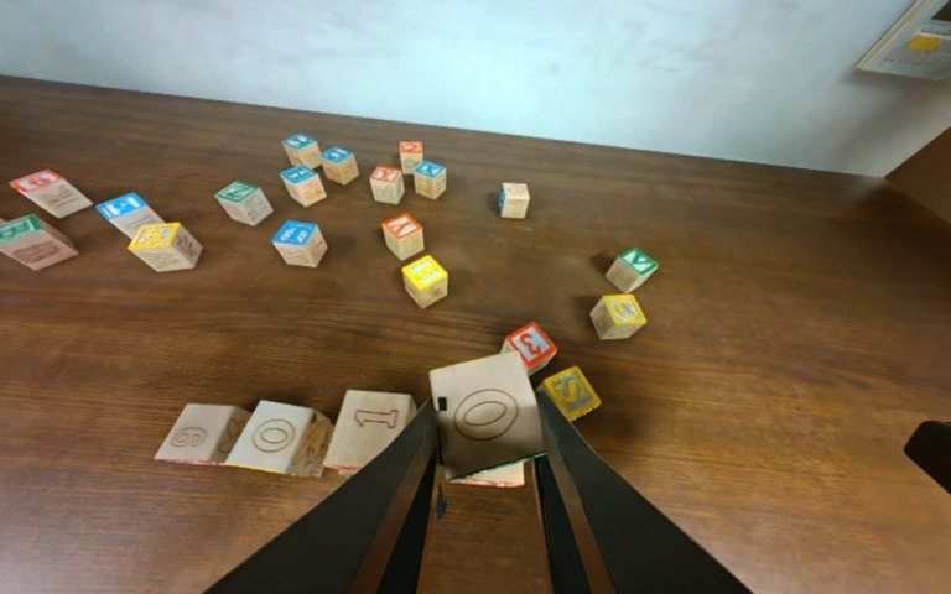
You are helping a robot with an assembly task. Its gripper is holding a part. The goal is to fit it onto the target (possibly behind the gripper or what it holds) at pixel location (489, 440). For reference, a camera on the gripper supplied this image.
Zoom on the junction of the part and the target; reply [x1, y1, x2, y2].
[400, 350, 590, 540]
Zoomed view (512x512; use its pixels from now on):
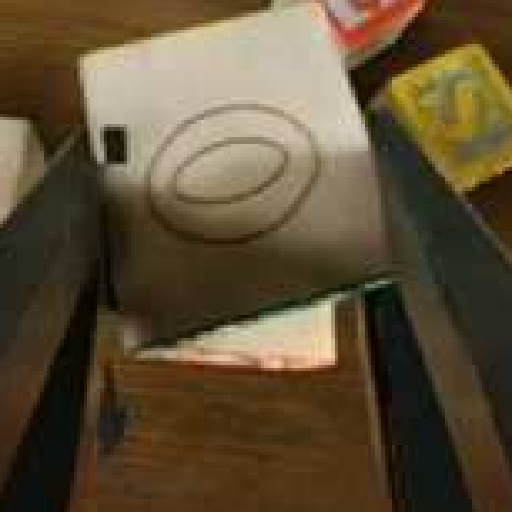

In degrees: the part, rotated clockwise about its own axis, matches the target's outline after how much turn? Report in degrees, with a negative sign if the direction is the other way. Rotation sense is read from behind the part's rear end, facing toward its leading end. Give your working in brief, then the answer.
Across its leading end, its midline runs from (124, 229) to (329, 174)
Matched to the target, that would run from (123, 194) to (335, 208)
So it's rolled about 17° anticlockwise
Answer: 17

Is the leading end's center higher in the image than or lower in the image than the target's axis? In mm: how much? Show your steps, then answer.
Leading end at (229, 201), target at (241, 244)
Gap along the axis ≈ 20.1 mm
Pushed straight on, it lands at (214, 226)
Its miss has a component of 17.6 px toward the top of the picture
Scale that way ≈ 6.87 px/mm
Offset = 17.6 / 6.87 = 2.6 mm
Answer: 2.6 mm higher

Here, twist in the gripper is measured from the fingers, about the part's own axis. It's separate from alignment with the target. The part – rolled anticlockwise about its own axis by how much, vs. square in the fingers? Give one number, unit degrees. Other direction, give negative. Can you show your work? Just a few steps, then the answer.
Across its leading end, its midline runs from (124, 229) to (329, 174)
Square in the fingers, that would run from (123, 199) to (334, 203)
So it's rolled about 15° anticlockwise
Answer: 15

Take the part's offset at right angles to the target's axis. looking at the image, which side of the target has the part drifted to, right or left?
left
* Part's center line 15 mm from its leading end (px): (231, 180)
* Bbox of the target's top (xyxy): [140, 140, 335, 365]
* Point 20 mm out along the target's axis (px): (259, 221)
